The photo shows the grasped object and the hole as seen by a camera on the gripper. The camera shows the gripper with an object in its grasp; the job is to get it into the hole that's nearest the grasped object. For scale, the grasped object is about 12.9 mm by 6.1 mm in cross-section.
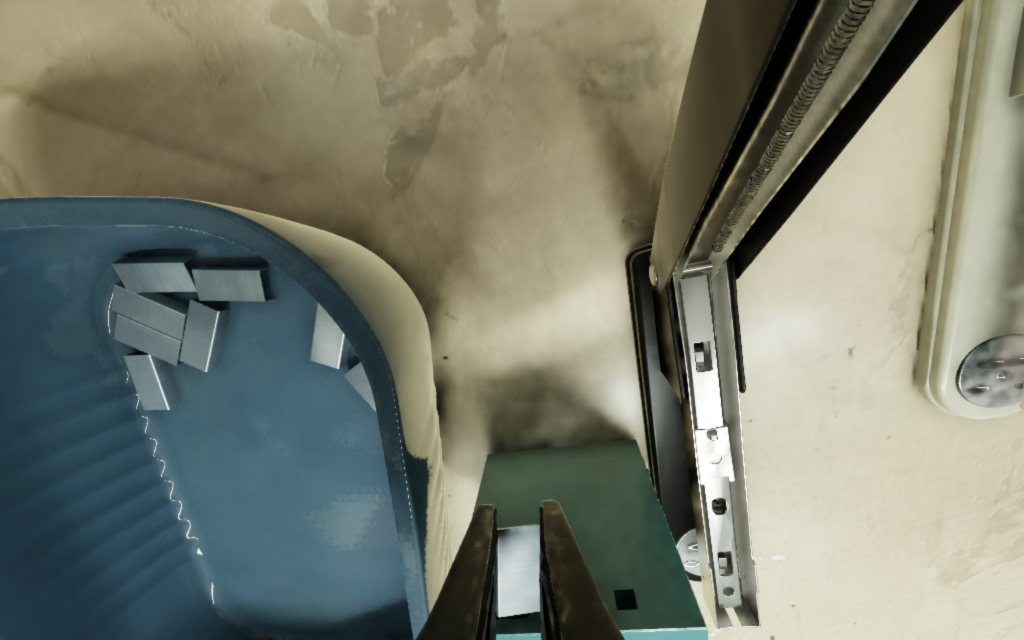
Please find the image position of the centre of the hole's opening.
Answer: (503, 605)

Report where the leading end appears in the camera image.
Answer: (519, 602)

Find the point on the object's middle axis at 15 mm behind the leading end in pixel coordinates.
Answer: (519, 555)

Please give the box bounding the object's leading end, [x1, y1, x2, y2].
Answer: [494, 588, 546, 617]

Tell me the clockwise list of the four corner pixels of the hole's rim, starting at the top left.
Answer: (480, 592), (530, 590), (529, 618), (476, 620)

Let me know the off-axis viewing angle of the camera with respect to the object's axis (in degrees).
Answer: 39.6

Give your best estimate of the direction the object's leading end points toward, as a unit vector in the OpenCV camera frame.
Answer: [0.01, 0.97, 0.24]

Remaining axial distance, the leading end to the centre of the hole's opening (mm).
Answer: 3.1 mm

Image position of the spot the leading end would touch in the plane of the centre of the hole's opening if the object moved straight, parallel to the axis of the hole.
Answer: (521, 611)

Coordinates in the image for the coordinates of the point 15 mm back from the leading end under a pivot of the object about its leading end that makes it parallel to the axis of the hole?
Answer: (509, 558)

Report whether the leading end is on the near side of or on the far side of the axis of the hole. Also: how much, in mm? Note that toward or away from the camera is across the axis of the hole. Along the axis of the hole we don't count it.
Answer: 3.5 mm to the near side

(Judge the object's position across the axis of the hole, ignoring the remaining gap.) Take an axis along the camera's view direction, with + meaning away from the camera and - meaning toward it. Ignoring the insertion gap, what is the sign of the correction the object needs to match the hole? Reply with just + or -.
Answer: +

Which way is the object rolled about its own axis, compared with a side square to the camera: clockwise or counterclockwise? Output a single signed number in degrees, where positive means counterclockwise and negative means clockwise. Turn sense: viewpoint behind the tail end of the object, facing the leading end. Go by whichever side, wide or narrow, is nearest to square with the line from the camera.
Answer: 9.3

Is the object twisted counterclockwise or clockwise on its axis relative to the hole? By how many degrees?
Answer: 13.8° counterclockwise

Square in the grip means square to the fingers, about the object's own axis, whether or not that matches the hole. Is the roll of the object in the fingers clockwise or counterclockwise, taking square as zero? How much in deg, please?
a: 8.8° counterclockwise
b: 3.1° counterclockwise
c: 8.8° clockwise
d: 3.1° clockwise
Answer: a

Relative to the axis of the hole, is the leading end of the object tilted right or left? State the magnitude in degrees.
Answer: 10.3° left

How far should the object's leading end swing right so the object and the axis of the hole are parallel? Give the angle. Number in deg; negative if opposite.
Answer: 10.3
